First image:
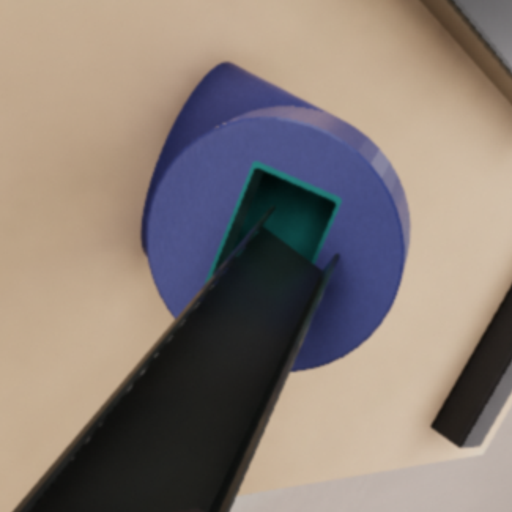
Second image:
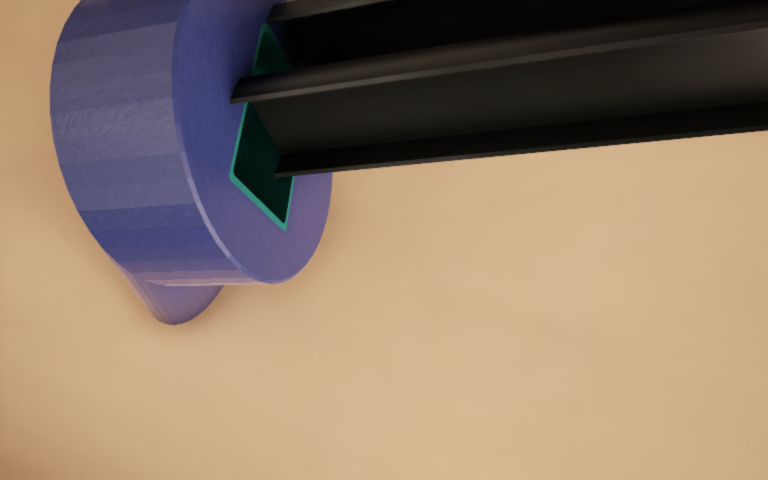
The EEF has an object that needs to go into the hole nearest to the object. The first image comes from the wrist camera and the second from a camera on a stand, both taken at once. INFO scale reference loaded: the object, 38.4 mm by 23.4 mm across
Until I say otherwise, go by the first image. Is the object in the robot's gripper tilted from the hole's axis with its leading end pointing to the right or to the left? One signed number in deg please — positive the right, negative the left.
-1
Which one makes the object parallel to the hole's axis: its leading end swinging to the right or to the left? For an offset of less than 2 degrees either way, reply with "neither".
neither
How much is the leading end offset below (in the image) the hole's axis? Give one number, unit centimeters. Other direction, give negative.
0.97
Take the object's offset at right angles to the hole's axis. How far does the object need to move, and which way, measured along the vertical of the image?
9.7 mm toward the top
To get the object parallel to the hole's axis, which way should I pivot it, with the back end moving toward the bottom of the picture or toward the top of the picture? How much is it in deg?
0 degrees
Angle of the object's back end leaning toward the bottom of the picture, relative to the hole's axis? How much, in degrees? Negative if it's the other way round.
0
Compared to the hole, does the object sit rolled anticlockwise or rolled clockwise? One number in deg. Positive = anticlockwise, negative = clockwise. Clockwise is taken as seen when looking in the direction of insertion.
-14
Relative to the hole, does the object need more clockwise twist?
No.
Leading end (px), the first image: x=267, y=280
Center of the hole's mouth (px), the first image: x=269, y=247
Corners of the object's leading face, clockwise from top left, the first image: x=272, y=203, x=341, y=254, x=262, y=355, x=197, y=305
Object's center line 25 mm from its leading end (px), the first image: x=249, y=308
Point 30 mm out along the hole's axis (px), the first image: x=245, y=276
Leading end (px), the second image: x=276, y=87
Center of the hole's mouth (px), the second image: x=274, y=127
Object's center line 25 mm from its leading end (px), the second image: x=375, y=72
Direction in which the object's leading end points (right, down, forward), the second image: [-0.95, 0.05, 0.31]
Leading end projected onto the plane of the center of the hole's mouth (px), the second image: x=274, y=87
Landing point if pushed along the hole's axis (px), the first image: x=267, y=280
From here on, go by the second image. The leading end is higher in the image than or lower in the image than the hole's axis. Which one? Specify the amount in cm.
0.91 cm higher
